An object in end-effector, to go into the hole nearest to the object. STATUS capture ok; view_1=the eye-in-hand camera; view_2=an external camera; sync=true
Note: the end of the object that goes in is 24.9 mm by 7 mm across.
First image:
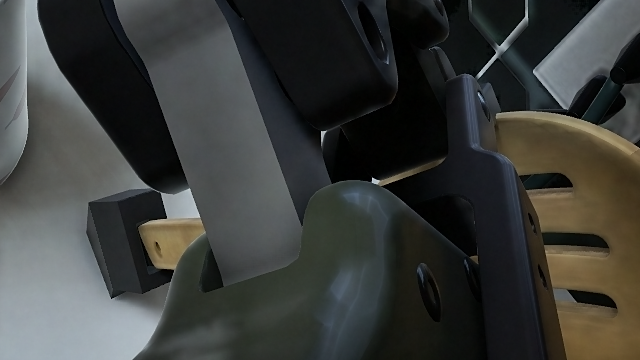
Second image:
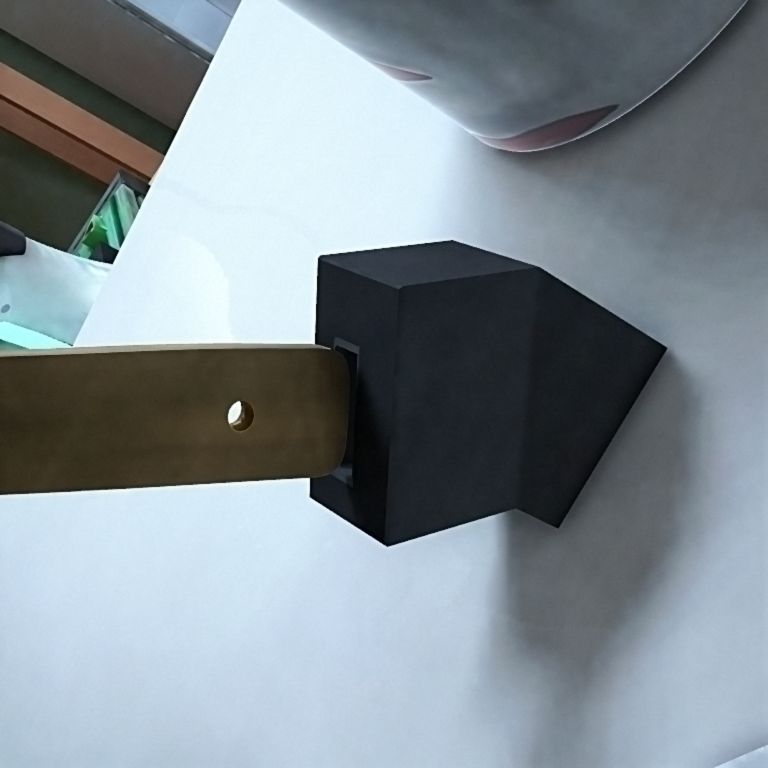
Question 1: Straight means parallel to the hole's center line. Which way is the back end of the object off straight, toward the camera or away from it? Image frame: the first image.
Toward the camera, by 11°.
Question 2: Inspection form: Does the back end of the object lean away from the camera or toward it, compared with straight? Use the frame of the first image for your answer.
The back end leans 11° toward the camera.
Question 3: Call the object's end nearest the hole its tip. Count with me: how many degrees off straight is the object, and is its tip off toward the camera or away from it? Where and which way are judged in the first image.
11 degrees, away from the camera.
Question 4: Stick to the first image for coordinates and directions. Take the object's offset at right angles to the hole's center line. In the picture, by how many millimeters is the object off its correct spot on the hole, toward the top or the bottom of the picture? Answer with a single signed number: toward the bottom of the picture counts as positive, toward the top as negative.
-1.1 mm
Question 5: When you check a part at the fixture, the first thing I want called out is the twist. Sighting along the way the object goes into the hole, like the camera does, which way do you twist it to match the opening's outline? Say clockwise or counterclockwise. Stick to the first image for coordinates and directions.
clockwise
